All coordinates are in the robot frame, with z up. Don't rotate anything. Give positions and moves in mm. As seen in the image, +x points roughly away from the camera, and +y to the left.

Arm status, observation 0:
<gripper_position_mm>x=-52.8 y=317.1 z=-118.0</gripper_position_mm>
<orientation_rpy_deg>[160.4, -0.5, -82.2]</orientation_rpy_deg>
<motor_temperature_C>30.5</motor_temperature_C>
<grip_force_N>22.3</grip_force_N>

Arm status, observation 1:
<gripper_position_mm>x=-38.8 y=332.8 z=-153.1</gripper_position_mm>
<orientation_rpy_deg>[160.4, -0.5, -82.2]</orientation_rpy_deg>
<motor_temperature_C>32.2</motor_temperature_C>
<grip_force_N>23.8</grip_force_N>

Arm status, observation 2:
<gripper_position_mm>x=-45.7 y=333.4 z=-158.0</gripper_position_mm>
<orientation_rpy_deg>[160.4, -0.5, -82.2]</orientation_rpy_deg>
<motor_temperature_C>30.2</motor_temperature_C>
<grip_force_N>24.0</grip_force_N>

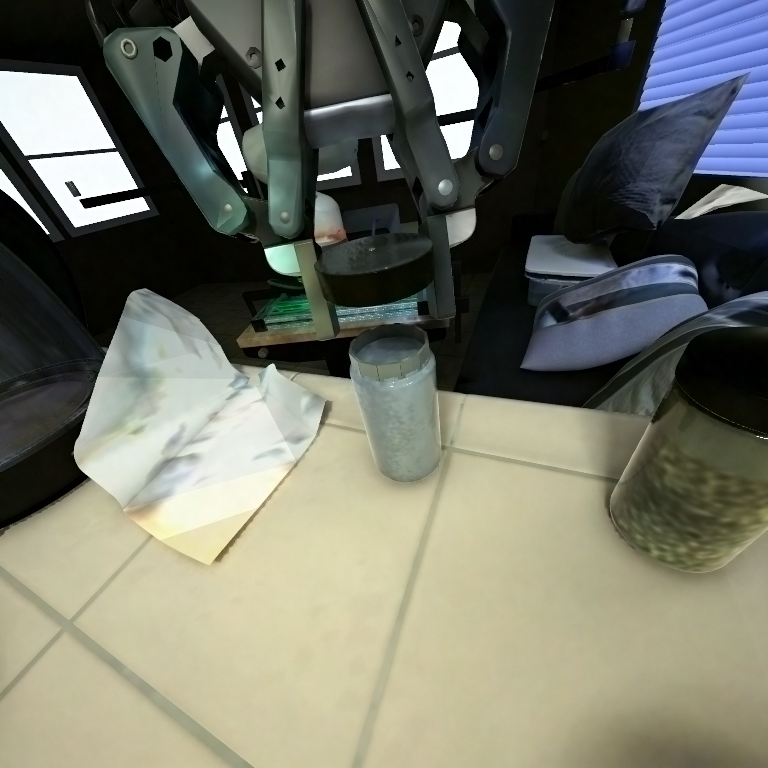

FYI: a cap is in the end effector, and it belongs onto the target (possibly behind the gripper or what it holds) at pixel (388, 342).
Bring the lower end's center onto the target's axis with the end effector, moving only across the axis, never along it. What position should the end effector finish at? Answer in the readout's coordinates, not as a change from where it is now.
x=-38.6 y=334.2 z=-158.0
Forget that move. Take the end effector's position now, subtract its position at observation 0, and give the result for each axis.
x=7.1 y=16.3 z=-40.0
